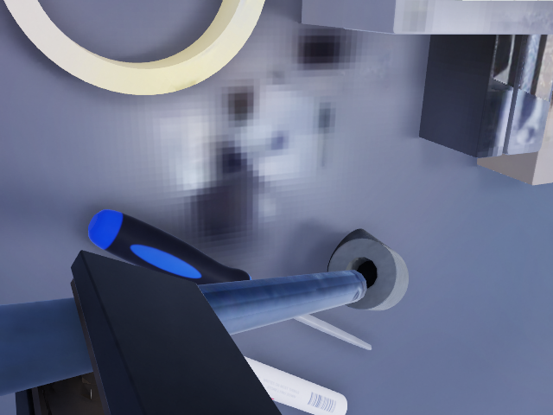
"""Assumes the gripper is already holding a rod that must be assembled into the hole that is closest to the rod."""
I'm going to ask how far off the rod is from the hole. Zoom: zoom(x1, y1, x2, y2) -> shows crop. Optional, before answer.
zoom(300, 250, 410, 360)
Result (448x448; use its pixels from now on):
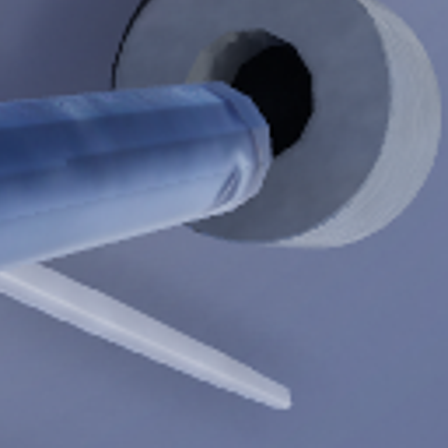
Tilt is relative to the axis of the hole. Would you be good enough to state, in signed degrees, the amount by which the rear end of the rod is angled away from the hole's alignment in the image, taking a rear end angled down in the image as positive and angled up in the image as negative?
+7°
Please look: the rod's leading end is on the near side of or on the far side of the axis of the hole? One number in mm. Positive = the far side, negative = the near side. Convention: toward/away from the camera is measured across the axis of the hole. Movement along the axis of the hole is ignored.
-3.3
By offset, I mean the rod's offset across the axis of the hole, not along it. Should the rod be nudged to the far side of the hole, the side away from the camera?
Yes
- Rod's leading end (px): (209, 146)
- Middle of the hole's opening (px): (248, 95)
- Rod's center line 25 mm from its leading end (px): (127, 161)
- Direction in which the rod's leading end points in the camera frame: [0.45, 0.07, 0.89]
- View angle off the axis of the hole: 16°
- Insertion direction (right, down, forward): [0.41, 0.19, 0.89]
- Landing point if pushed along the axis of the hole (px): (262, 157)
